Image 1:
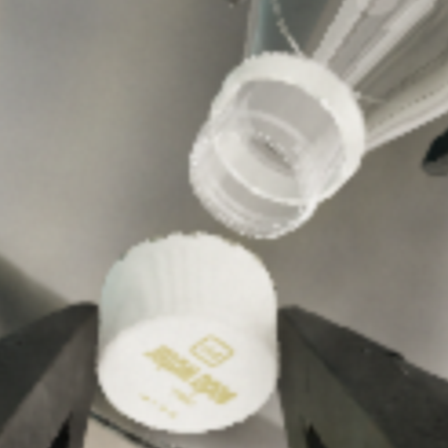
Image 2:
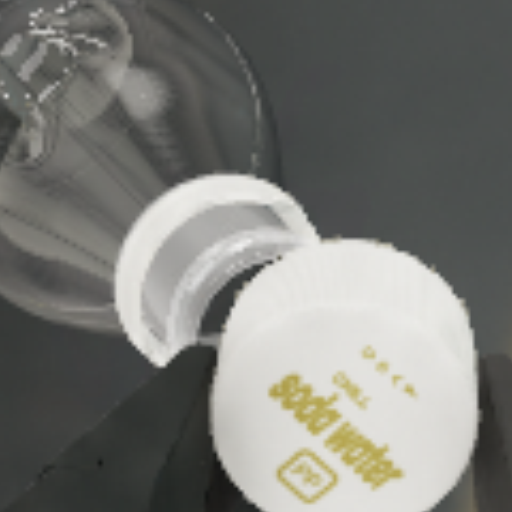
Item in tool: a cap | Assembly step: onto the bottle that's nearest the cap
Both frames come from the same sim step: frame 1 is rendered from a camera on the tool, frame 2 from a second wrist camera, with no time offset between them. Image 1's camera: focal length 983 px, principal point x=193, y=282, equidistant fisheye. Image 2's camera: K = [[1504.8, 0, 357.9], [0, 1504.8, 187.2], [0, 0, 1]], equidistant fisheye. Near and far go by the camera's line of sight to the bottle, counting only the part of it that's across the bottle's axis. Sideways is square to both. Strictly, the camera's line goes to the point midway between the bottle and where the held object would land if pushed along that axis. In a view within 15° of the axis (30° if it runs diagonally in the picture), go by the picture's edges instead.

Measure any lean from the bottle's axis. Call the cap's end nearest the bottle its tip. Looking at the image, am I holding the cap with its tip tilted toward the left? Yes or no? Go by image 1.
Yes
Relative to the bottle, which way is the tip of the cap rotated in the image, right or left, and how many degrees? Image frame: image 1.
Left, 23 degrees
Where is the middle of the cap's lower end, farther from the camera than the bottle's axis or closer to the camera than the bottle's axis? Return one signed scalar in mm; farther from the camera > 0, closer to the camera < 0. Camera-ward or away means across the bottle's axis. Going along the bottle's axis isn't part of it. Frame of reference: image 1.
7.1
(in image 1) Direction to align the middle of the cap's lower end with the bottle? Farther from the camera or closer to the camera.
Closer
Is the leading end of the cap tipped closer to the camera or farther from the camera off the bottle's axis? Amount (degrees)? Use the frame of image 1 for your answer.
12 degrees farther
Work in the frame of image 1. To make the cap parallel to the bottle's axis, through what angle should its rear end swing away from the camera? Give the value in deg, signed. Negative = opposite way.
12
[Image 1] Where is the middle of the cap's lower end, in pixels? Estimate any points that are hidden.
x=188, y=299
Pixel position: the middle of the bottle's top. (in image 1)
x=246, y=184
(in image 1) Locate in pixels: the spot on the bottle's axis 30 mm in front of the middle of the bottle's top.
x=174, y=284
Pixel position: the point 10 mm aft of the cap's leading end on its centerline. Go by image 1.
x=187, y=340
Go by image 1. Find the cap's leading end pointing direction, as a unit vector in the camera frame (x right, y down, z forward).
[0.00, -0.68, 0.73]
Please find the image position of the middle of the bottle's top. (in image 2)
x=272, y=334
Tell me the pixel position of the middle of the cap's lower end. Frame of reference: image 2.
x=348, y=355
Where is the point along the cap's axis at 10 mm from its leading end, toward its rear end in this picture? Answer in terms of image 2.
x=345, y=393
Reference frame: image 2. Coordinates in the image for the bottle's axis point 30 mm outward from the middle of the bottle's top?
x=364, y=431
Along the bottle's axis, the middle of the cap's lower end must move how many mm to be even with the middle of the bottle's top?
24.8 mm
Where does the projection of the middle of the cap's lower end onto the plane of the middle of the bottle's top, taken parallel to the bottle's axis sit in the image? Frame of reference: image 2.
x=272, y=281
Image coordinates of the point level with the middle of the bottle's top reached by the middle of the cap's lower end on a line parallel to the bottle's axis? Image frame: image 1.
x=245, y=217
